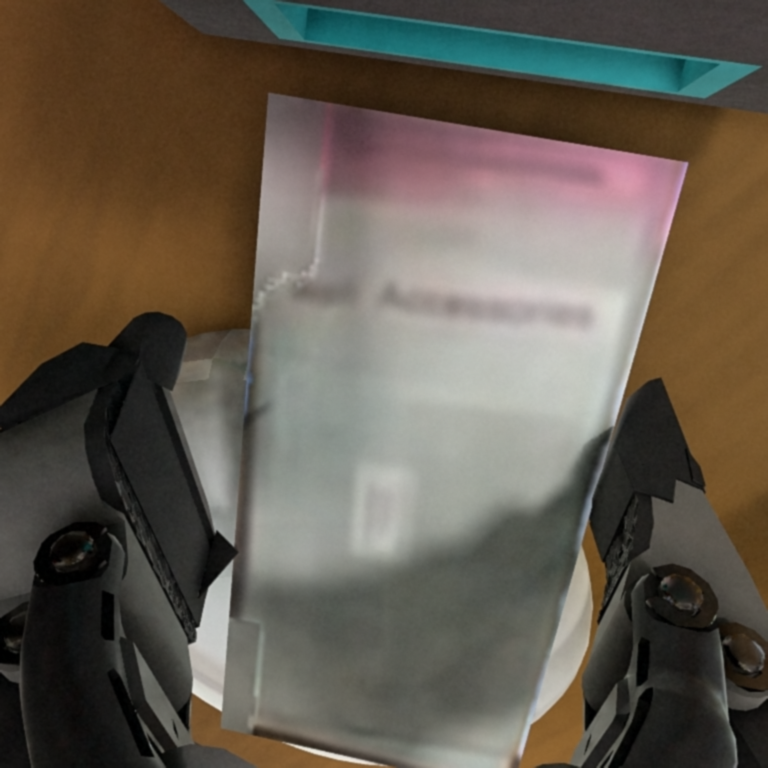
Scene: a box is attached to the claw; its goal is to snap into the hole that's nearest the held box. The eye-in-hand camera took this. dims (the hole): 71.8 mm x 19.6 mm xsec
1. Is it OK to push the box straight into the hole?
No. Swing the box's rear end 2° toward the viewer, pivoting on its leading end. Then guide it straight in.
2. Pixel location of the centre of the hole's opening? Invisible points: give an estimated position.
(488, 50)
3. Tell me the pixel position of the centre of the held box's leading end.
(472, 133)
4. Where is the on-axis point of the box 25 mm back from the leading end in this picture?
(445, 270)
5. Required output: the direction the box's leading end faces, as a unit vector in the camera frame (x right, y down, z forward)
[0.16, -0.94, -0.30]
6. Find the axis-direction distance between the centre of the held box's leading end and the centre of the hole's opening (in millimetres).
14 mm
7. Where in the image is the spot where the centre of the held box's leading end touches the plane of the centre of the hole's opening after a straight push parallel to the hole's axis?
(487, 50)
